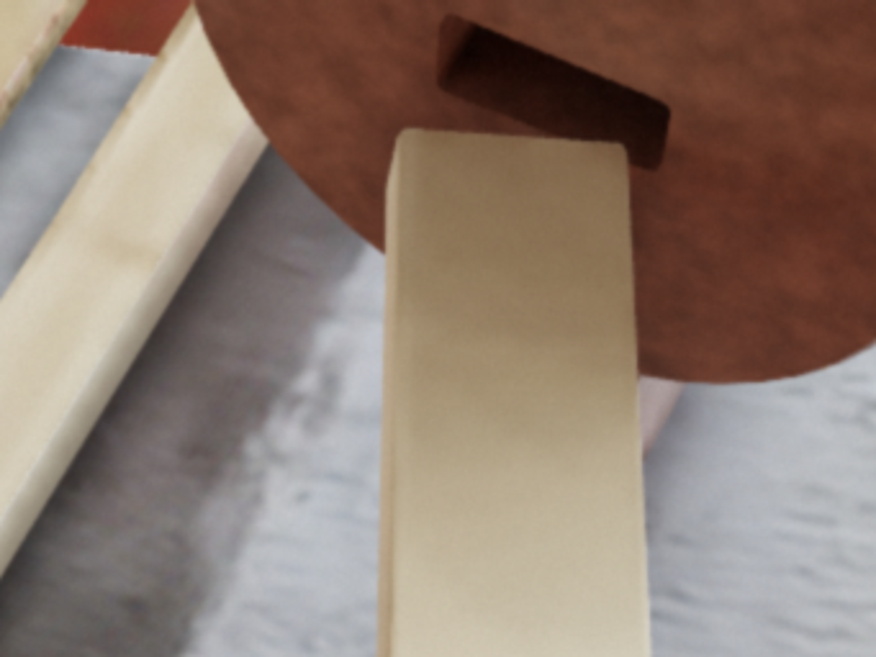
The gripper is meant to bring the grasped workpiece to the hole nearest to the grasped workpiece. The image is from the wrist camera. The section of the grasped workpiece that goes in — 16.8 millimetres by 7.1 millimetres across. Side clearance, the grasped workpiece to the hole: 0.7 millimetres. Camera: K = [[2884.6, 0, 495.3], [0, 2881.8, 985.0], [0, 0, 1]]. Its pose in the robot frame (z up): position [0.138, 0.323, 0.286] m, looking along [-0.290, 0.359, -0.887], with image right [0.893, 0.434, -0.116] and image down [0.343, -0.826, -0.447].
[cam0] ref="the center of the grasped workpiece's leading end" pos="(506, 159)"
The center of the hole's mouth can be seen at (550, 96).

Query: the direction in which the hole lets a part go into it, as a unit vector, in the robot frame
[0.00, 1.00, 0.00]
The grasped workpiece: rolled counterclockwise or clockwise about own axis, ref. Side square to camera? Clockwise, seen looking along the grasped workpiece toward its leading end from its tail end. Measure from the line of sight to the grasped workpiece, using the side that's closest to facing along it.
Clockwise
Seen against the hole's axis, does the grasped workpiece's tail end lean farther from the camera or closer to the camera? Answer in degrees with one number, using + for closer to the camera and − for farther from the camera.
+12
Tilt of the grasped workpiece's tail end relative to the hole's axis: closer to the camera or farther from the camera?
Closer
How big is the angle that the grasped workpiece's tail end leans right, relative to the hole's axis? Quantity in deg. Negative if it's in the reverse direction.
+24
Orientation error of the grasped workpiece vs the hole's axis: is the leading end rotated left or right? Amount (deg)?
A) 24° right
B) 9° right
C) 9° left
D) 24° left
D
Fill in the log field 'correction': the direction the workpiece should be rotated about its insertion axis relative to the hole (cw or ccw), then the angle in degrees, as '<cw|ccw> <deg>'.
ccw 6
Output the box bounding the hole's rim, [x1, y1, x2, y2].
[435, 15, 669, 167]
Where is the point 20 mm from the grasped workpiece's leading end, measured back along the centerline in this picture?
(510, 386)
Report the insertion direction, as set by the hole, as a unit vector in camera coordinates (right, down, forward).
[0.43, -0.83, 0.36]
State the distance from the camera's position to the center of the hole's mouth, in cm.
21.7 cm
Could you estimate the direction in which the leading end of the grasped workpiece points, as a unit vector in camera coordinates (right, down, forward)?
[-0.01, -0.90, 0.44]
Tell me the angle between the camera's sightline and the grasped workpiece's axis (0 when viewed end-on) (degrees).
48
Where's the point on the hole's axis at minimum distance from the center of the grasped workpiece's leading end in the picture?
(510, 164)
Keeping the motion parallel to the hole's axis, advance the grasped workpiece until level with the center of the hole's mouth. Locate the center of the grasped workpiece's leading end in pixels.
(546, 91)
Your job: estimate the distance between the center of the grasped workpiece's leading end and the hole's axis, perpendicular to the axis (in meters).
0.001
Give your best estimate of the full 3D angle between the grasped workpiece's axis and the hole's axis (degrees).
27
